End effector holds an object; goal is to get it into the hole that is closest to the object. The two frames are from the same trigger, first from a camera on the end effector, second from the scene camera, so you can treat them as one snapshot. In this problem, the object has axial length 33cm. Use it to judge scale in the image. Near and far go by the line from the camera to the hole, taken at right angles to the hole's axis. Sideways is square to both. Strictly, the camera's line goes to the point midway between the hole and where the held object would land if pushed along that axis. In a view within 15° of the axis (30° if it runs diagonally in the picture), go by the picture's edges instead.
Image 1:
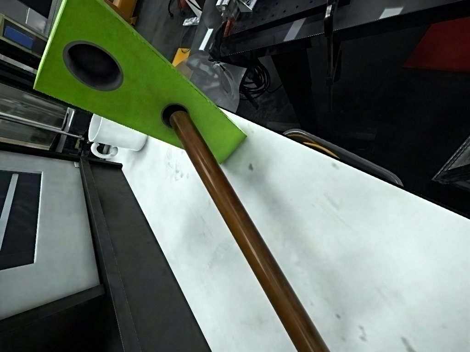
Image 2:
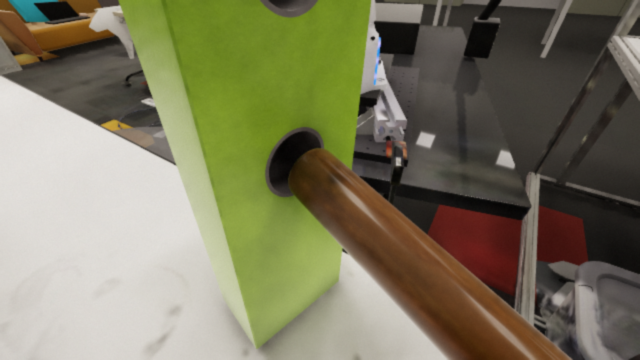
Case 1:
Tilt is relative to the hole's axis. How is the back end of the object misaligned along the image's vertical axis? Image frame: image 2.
Tilted down
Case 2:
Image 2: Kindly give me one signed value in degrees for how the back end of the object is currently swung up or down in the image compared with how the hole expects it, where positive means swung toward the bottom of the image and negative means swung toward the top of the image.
+8°
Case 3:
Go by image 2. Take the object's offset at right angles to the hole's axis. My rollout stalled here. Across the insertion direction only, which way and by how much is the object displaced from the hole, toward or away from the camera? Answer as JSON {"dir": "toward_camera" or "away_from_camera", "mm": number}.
{"dir": "away_from_camera", "mm": 1.5}
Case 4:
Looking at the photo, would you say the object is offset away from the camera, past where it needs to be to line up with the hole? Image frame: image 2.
Yes
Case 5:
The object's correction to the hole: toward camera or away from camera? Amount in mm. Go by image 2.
Toward camera, 1.5 mm.
